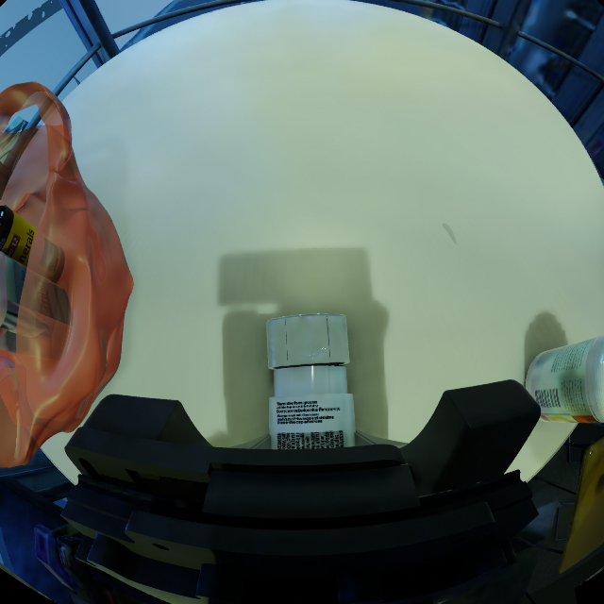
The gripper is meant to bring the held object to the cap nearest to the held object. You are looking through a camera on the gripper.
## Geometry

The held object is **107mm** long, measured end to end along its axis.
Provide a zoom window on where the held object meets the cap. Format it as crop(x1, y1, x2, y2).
crop(240, 340, 390, 490)
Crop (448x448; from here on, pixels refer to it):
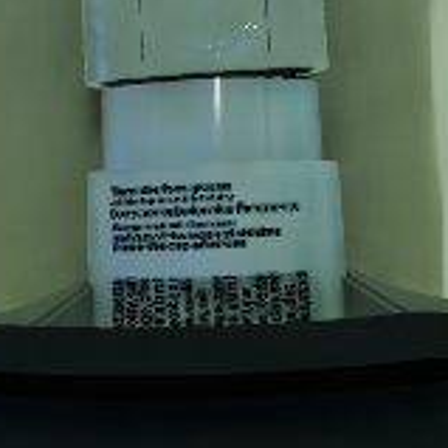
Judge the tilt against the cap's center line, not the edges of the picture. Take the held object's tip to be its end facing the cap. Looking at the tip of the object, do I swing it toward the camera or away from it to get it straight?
Toward
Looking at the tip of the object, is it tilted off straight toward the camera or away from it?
Away
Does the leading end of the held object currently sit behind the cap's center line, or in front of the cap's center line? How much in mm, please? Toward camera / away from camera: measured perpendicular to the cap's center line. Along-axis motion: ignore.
Unclear from this view: probably between 15 mm in front and 13 mm behind. I'd look again from closer, or from another side.
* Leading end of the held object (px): (210, 93)
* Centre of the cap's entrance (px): (207, 78)
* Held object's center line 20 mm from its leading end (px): (214, 199)
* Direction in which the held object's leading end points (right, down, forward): [-0.03, -0.90, 0.43]
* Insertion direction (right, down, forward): [-0.07, -0.95, 0.29]
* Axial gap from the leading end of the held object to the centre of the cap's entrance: 3 mm
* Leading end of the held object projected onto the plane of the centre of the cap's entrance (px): (209, 78)
